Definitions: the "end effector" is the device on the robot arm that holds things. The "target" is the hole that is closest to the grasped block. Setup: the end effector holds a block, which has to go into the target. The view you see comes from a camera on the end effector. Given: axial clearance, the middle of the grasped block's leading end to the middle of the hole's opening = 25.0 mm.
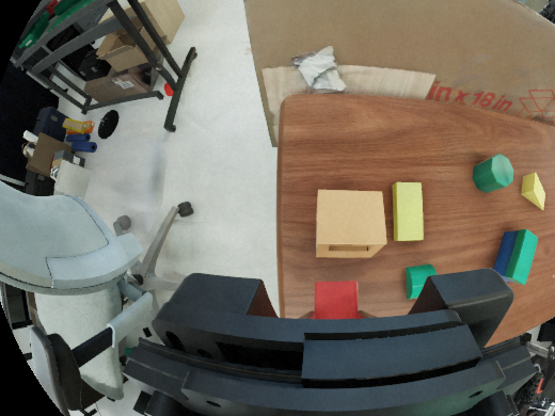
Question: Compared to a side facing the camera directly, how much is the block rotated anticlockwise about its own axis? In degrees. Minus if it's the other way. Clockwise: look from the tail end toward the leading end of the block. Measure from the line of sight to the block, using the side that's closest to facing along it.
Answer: +7

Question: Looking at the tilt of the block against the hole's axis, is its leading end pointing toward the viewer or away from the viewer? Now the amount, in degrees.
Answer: 2 deg toward

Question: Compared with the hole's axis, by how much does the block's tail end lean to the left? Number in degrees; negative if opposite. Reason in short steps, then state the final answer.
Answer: Leading end at [336, 281]
20 mm back along its center line: [337, 309]
If it were straight, that would be at [336, 310]
The difference has a component of 0.1 px to the right
At about 1.47 px/mm, that's 0.1 / 1.47 = 0.1 mm
Its tail end leans asin(0.1 / 20) = 0° that way
Final answer: 0

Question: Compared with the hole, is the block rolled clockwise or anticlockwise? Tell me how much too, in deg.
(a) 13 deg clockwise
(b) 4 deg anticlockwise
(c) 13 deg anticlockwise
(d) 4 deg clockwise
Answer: c

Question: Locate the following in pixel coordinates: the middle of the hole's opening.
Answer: [350, 248]

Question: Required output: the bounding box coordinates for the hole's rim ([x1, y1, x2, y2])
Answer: [328, 245, 373, 251]

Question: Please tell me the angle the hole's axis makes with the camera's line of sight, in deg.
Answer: 77

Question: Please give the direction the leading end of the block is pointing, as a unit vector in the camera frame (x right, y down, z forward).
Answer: [-0.01, -0.91, 0.42]

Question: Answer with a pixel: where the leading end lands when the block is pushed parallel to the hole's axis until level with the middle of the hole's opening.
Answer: [336, 247]
